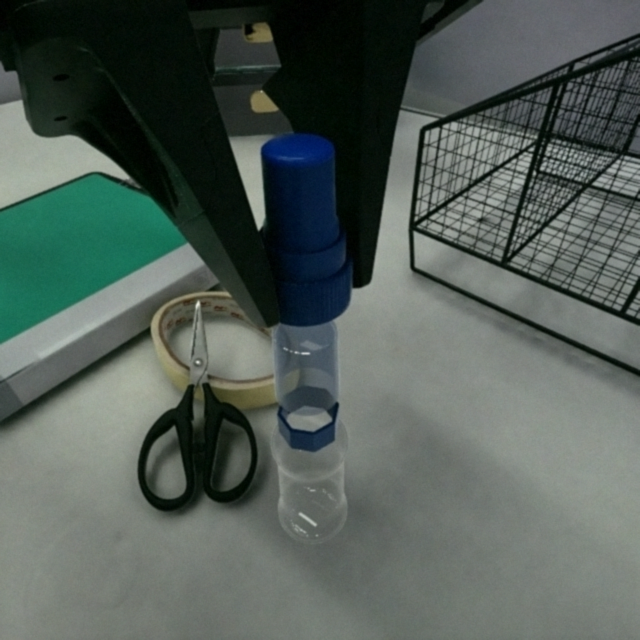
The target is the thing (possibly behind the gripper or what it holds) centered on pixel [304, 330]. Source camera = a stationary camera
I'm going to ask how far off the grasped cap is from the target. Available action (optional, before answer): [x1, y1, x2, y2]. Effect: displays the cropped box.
[160, 80, 520, 440]
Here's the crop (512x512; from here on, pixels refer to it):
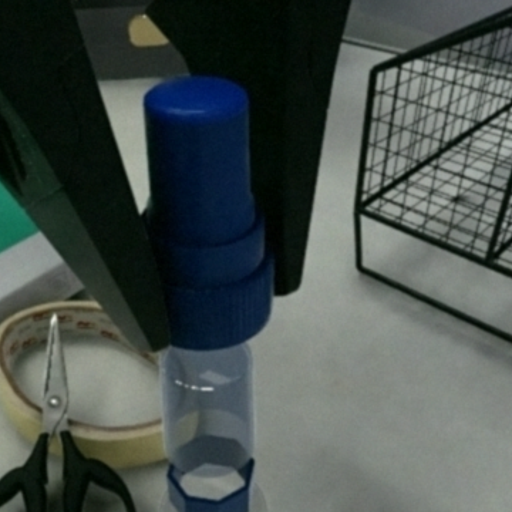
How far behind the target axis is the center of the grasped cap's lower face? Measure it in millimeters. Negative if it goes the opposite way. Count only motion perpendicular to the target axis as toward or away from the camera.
3.3
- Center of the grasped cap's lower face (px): (205, 308)
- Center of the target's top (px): (206, 356)
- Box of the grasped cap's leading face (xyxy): [139, 270, 271, 352]
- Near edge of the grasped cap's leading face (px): (207, 352)
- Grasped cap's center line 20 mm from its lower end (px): (201, 225)
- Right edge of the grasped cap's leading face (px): (271, 305)
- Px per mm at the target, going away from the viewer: 3.1
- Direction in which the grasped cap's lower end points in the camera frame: [0.02, 0.76, 0.65]
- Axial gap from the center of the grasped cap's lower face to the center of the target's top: 10.6 mm
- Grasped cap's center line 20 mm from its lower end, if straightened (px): (202, 225)
